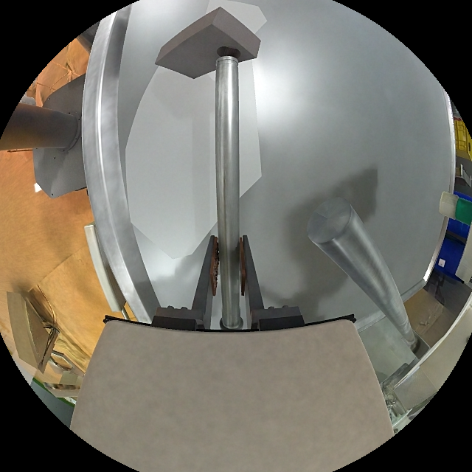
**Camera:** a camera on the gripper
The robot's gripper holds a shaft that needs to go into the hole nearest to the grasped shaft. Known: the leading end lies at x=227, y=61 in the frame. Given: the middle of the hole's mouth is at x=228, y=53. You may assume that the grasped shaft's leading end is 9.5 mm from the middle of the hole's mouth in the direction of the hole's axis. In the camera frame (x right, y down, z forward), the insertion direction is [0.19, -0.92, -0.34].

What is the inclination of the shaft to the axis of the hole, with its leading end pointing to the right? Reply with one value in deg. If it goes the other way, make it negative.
-11

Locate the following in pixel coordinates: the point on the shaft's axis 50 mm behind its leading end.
x=227, y=107

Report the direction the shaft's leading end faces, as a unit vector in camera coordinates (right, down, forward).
[-0.01, -0.93, -0.36]

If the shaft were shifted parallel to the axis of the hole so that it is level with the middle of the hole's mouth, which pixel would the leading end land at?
x=229, y=54

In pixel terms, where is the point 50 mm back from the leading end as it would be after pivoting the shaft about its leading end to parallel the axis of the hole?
x=215, y=106
